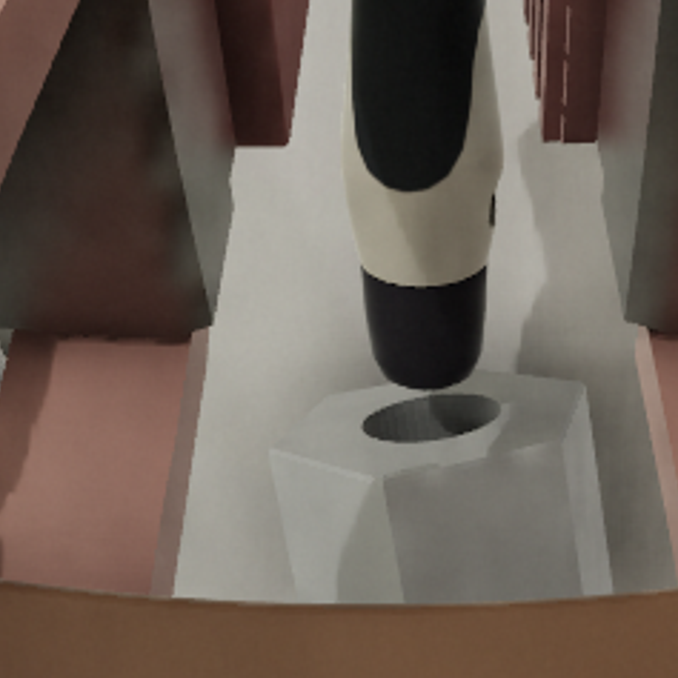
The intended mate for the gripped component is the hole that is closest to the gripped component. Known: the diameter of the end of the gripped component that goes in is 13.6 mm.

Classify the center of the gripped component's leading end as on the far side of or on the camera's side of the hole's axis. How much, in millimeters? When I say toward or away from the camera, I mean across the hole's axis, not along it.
Camera's side, 1.9 mm
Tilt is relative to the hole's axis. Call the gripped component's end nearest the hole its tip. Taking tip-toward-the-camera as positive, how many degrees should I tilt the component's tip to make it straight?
16.0 degrees
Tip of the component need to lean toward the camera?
Yes
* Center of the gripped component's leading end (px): (427, 374)
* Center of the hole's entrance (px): (431, 417)
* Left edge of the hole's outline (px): (359, 426)
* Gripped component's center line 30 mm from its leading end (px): (421, 123)
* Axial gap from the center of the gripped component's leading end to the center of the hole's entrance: 5.7 mm
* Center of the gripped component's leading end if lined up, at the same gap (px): (423, 370)
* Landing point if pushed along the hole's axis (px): (434, 422)
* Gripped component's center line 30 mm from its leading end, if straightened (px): (387, 109)
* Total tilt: 17.0°
